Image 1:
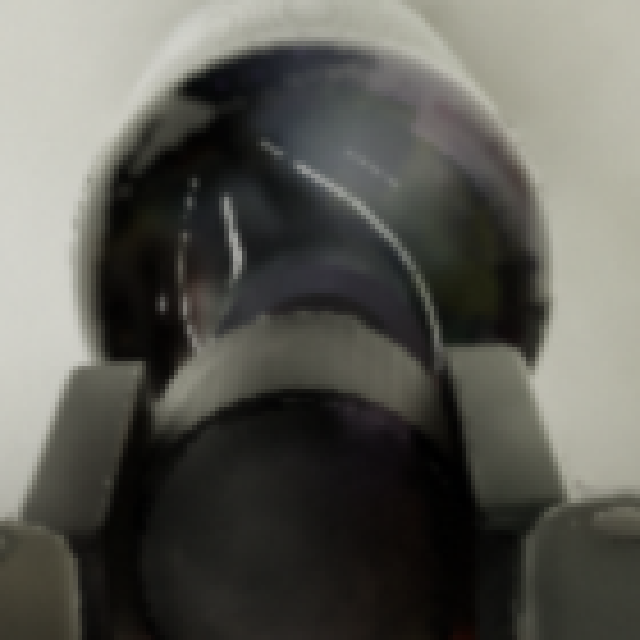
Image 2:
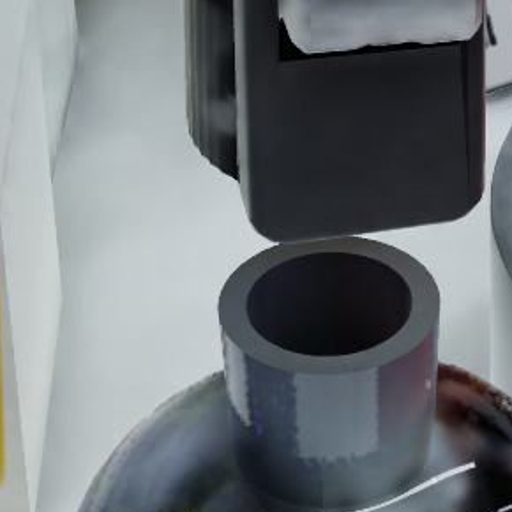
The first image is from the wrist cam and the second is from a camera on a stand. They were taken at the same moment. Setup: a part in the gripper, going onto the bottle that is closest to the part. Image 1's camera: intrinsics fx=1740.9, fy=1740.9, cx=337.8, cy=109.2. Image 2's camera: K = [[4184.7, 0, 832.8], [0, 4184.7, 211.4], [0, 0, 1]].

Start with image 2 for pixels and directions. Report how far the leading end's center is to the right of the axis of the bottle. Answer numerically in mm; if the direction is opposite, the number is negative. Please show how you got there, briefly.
Leading end at (327, 115), bottle at (328, 302)
Gap along the axis ≈ 24.5 mm
Pushed straight on, it lands at (334, 314)
Its miss has a component of 5.3 px to the right
Scale that way ≈ 10.13 px/mm
Offset = 5.3 / 10.13 = 0.5 mm
Answer: 0.5
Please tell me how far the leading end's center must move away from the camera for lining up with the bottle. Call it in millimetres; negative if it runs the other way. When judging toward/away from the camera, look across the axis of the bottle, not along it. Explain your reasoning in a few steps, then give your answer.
Image 2: leading end at (327, 115), bottle at (328, 302)
Image 1: leading end at (301, 463), bottle at (319, 372)
Let g be the gap along the axis, d the offset away from image 2's camera, and s the offset to the right in image 2
s ≈ 0.5 mm
In image 2 it looks 17.9 mm out along the axis: 0.78 g + 0.62 d = 17.9
In image 1 it looks -2.0 mm across the axis (right is positive): 0.98 d - 0.18 s = -2.0
Solving: g = 24.5 mm, d = -1.9 mm
Answer: 1.9
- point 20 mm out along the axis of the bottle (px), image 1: (323, 442)
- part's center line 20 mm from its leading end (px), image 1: (304, 556)
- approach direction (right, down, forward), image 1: [-0.03, -0.16, 0.99]
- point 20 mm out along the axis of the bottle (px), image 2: (322, 141)
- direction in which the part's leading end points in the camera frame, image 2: [-0.03, 0.79, 0.61]
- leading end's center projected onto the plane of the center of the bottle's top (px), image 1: (299, 375)
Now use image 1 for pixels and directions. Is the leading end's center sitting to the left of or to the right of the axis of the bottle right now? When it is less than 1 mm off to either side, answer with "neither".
left
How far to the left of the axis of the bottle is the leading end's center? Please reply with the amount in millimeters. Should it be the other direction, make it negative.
2.0
